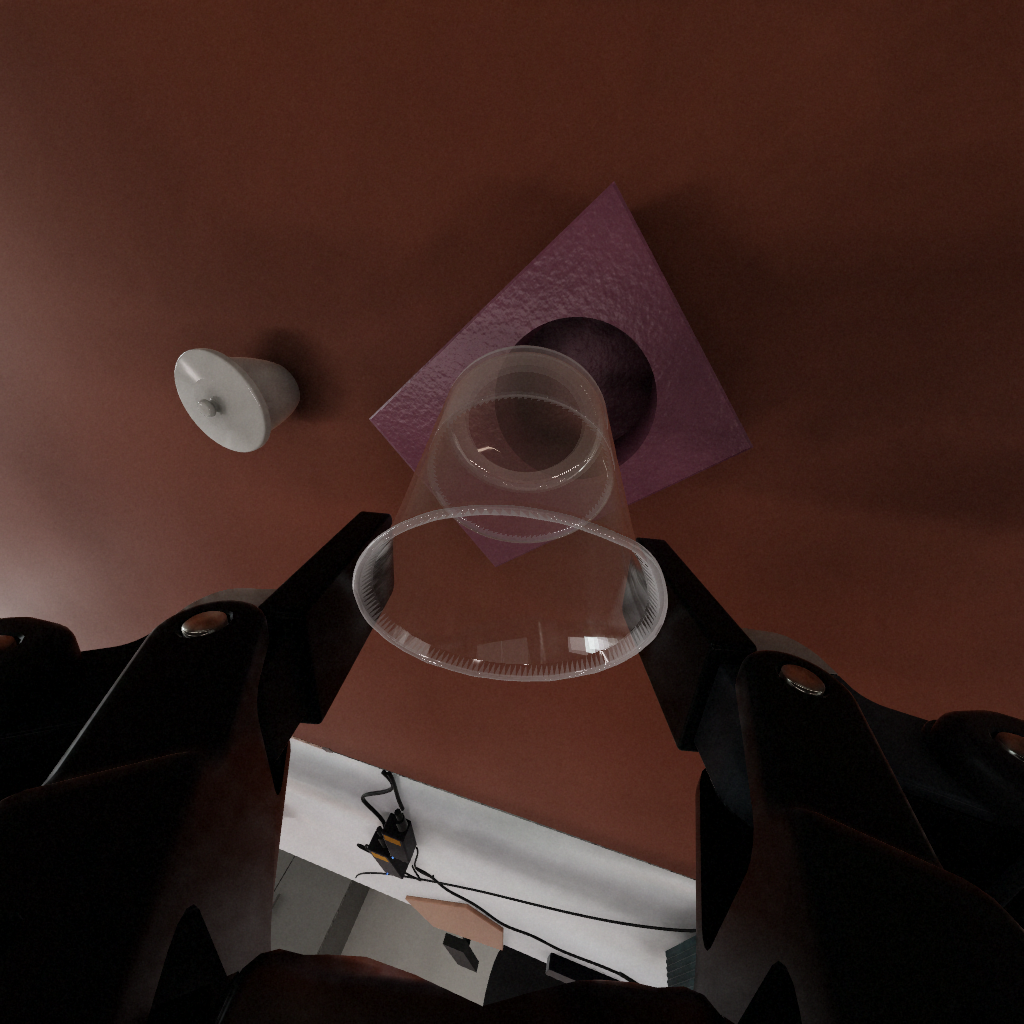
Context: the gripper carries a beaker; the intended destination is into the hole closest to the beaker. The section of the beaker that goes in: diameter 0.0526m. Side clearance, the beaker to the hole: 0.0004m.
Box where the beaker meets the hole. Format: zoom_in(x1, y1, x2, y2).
zoom_in(180, 120, 750, 690)
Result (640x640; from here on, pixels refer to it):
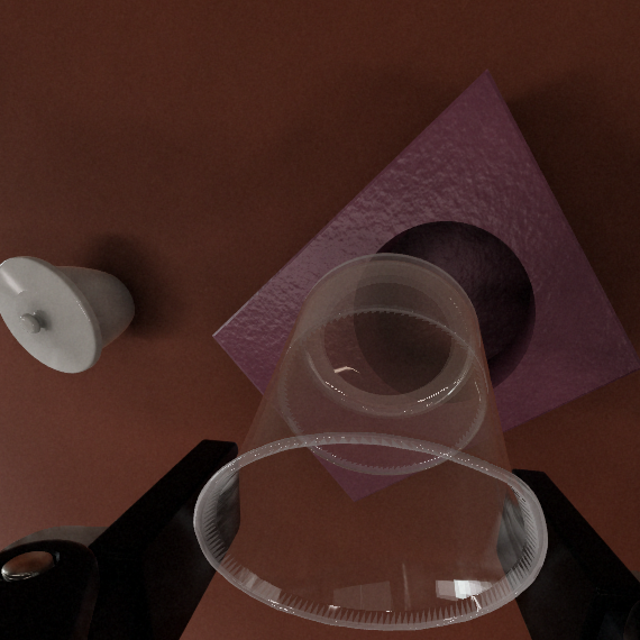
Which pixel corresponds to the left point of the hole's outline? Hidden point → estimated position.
(353, 315)
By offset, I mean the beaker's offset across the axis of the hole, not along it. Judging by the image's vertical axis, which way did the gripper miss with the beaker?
Down
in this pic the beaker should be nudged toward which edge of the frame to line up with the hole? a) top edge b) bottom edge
a
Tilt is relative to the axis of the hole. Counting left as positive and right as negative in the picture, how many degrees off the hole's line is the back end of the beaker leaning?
-11°
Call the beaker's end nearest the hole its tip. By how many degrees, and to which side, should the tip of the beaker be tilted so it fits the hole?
11° to the right
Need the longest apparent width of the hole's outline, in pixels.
184
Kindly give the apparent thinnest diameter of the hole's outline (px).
180
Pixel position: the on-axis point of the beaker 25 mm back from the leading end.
(382, 393)
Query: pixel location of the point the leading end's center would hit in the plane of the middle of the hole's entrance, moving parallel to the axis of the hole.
(393, 333)
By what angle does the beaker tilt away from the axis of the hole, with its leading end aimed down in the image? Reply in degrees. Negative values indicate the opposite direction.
-12
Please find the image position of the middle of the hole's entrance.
(439, 322)
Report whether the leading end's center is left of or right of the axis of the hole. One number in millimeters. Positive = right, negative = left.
-13.8
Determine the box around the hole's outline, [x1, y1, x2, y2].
[353, 221, 535, 403]
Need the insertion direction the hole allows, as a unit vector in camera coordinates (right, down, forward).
[0.27, -0.51, 0.82]
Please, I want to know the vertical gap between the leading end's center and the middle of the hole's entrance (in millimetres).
8.0
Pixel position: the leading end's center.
(387, 341)
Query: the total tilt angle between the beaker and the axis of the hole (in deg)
16
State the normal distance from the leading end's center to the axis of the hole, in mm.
14.5
